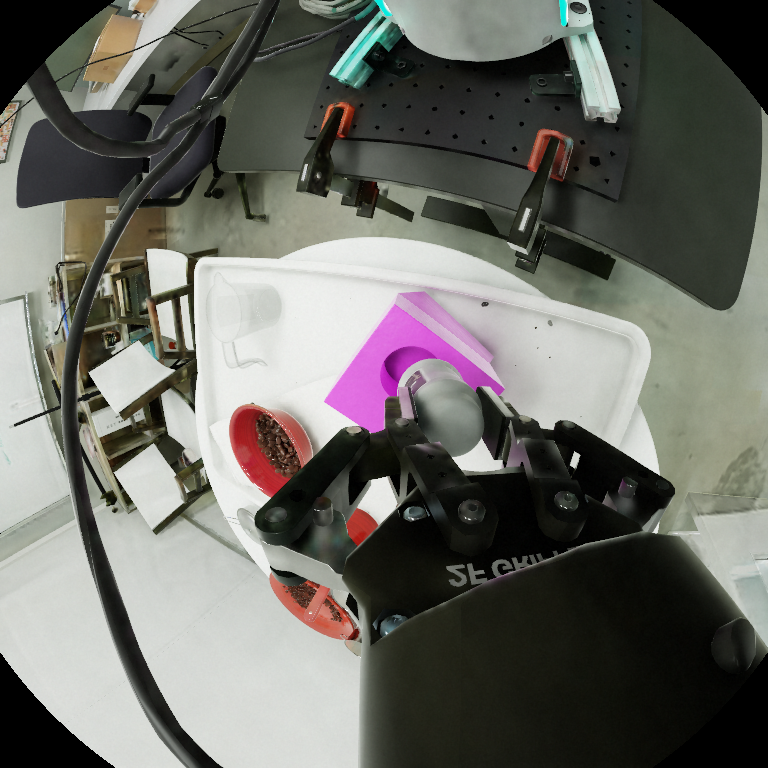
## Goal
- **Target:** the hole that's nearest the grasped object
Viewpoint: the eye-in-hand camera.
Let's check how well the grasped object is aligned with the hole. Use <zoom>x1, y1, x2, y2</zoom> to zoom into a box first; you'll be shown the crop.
<zoom>340, 340, 540, 540</zoom>
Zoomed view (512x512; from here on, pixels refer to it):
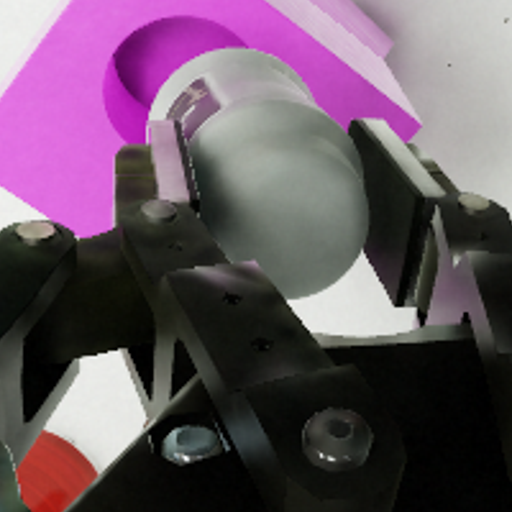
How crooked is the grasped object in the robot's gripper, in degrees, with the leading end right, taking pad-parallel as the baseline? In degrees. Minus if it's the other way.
0
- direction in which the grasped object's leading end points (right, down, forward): [-0.01, -0.22, 0.98]
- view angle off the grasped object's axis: 17°
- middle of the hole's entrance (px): (182, 93)
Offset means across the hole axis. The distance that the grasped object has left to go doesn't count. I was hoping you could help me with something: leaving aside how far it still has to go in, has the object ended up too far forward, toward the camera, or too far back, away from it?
forward
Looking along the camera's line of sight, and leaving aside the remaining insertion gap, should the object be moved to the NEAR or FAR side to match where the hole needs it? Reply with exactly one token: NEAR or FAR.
FAR
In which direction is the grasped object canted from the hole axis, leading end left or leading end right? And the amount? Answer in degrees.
7° left
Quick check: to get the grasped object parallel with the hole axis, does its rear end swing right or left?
left
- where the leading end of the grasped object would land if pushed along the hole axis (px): (227, 82)
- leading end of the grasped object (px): (233, 133)
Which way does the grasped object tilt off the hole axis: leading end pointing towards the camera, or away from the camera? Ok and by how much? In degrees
11° away
